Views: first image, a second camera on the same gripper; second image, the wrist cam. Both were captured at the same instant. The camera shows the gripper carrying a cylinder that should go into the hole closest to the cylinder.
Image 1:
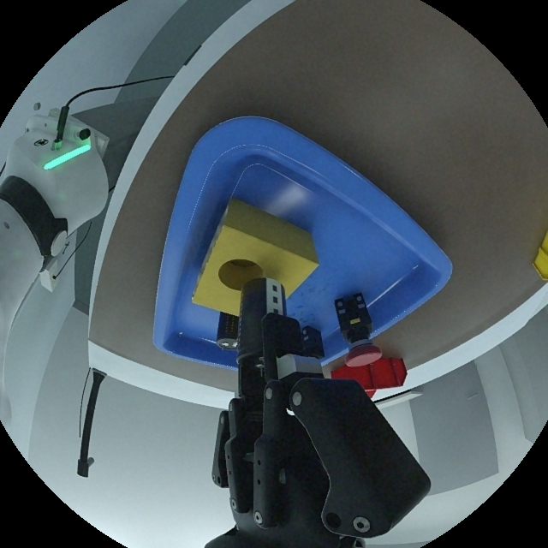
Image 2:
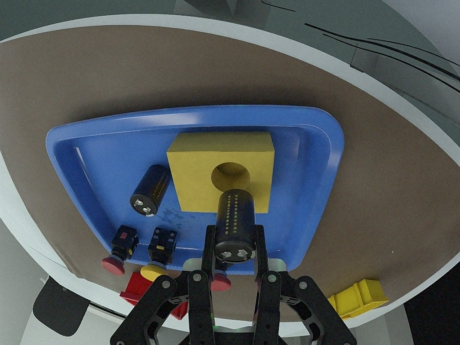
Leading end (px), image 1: x=263, y=291
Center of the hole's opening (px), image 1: x=241, y=276
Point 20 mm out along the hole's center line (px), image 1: x=239, y=298
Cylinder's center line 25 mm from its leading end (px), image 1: x=263, y=322
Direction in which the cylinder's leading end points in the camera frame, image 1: [-0.03, -0.72, 0.69]
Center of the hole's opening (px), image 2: x=230, y=178
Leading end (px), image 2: x=236, y=201
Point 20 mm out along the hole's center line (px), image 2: x=229, y=194
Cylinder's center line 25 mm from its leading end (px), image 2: x=235, y=224
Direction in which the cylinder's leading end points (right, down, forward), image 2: [0.05, -0.59, 0.81]
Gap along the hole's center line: 12.3 mm
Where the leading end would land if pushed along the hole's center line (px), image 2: x=237, y=192
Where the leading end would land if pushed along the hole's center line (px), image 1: x=263, y=278
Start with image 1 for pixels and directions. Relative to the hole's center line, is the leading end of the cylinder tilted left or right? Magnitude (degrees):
0°
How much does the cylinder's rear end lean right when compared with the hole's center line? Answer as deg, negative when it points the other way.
0
